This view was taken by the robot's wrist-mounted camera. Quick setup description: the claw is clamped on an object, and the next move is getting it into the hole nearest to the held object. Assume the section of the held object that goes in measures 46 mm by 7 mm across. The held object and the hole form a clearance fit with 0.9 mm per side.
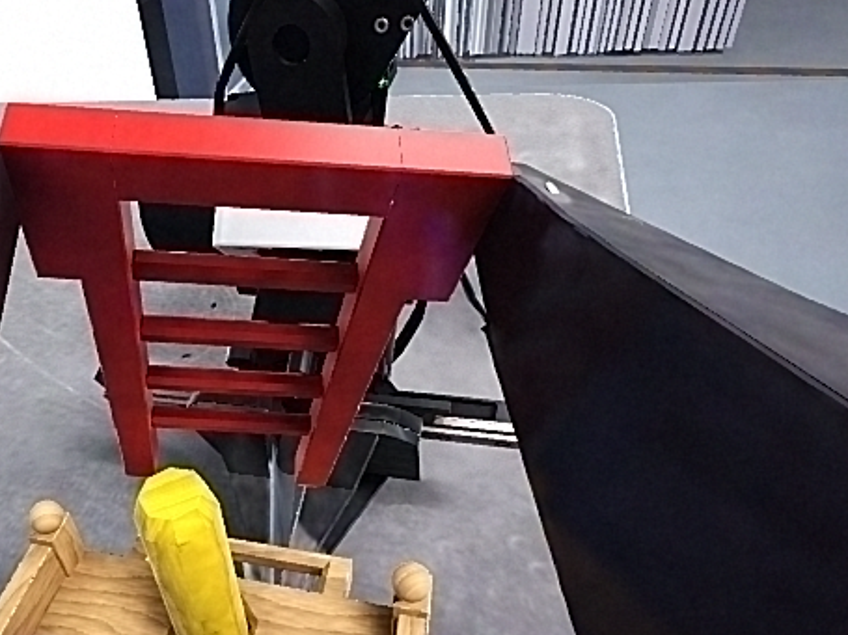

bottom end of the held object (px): [225, 474]
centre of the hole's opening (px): [236, 560]
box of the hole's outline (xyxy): [151, 533, 326, 590]
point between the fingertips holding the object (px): [252, 199]
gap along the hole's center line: 38.5 mm
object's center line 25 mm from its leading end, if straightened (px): [209, 397]
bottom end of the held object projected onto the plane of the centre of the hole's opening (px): [245, 567]
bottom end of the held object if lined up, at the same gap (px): [214, 467]
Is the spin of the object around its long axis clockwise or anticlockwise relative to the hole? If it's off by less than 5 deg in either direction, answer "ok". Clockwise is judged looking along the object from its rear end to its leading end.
anticlockwise
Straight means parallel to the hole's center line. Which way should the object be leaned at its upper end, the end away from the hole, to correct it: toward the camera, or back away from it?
Back away from it
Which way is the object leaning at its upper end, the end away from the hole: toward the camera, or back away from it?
Toward the camera
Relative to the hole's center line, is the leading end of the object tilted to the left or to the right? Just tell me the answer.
left
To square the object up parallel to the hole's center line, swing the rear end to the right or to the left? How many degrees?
left, 6 deg
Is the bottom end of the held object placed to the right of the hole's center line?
yes
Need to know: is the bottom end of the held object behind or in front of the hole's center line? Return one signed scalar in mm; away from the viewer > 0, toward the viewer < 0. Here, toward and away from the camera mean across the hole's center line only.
-3.0
